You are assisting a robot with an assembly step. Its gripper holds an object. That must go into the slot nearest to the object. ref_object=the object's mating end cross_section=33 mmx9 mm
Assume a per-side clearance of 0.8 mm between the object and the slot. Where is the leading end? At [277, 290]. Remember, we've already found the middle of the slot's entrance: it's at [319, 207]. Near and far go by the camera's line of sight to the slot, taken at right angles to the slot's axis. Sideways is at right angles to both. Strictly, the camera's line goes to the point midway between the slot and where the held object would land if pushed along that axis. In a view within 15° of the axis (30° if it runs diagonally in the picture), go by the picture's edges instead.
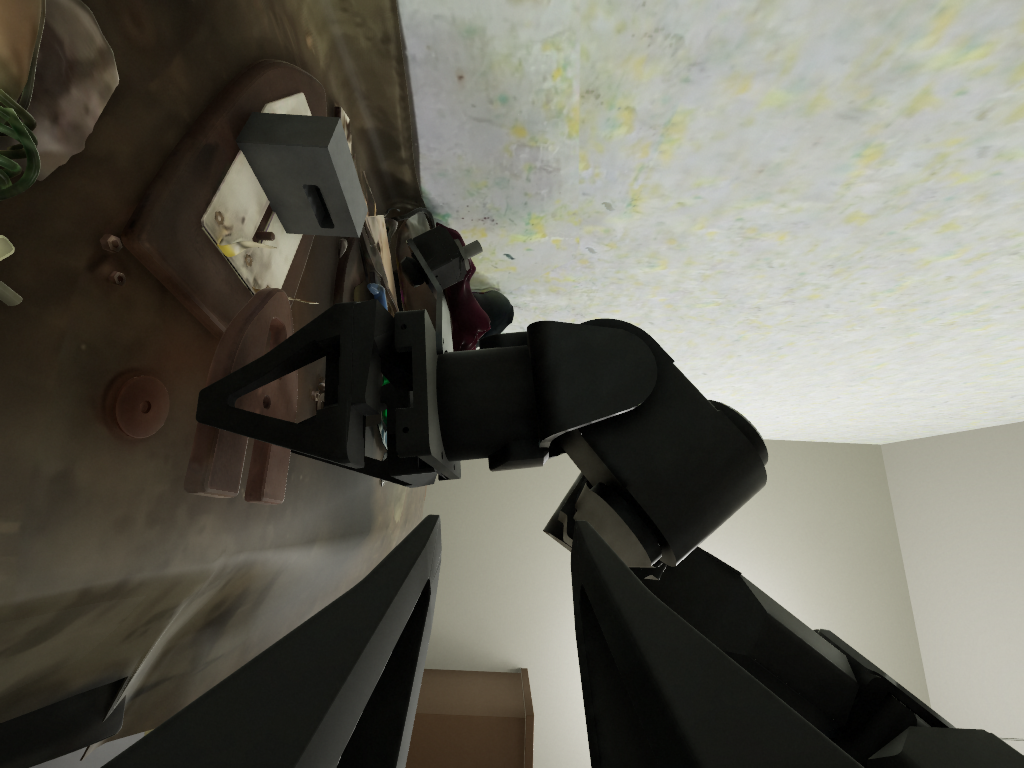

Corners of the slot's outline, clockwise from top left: [301, 184], [318, 185], [335, 228], [320, 227]
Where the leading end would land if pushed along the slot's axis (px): [312, 204]
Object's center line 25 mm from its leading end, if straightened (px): [263, 325]

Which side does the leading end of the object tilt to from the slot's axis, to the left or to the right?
Left

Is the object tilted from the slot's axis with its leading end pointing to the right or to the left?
Left

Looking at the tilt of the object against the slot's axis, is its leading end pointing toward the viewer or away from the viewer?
Toward
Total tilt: 10°
